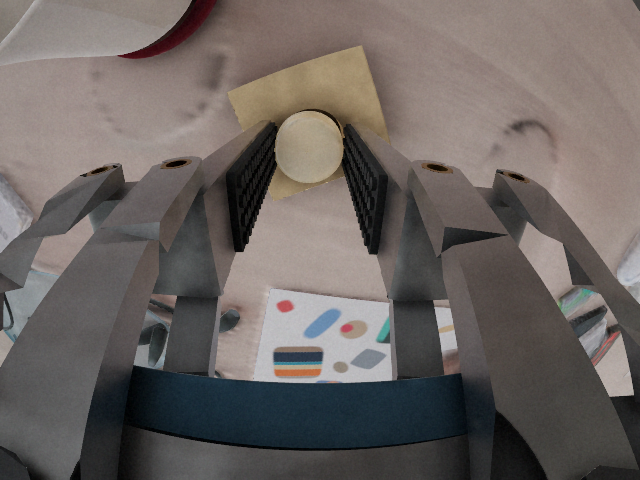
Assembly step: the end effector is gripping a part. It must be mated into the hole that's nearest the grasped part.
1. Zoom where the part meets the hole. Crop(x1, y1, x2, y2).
crop(230, 40, 380, 190)
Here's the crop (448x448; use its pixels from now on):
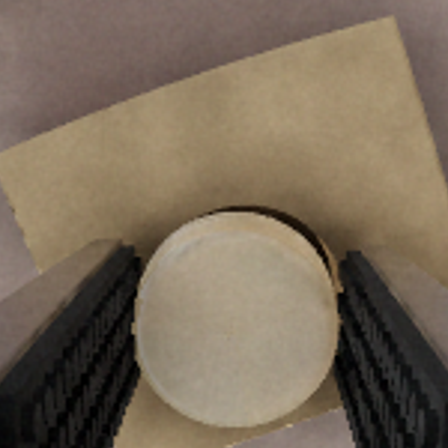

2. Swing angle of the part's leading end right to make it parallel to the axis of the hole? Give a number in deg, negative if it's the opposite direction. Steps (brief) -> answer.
Leading end at (235, 305)
10 mm back along its center line: (235, 321)
If it were straight, that would be at (239, 319)
The difference has a component of 4.5 px left
At about 6.92 px/mm, that's 4.5 / 6.92 = 0.7 mm
Its back end leans asin(0.7 / 10) = 4° that way, so its leading end points right
Answer: -4

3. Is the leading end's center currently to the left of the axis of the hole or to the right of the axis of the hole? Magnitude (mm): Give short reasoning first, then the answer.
Leading end at (235, 305), hole at (245, 302)
Gap along the axis ≈ 1.3 mm
Pushed straight in, it lands at (235, 304)
Its miss has a component of 10.0 px left
Scale that way ≈ 6.39 px/mm
Offset = 10.0 / 6.39 = 1.6 mm
Answer: 1.6 mm left

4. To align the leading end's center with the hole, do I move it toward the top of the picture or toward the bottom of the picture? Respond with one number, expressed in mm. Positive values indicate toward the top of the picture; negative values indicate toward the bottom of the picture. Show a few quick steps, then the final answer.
Leading end at (235, 305), hole at (245, 302)
Gap along the axis ≈ 1.3 mm
Pushed straight in, it lands at (235, 304)
Its miss has a component of 1.6 px toward the bottom of the picture
Scale that way ≈ 6.16 px/mm
Offset = 1.6 / 6.16 = 0.3 mm
Answer: 0.3

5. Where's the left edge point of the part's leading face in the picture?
(139, 307)

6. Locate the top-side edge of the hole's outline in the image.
(244, 205)

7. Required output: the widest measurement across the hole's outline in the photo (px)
197

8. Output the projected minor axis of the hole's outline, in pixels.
189

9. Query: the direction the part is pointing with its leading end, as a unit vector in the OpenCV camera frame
[-0.02, -0.53, 0.85]
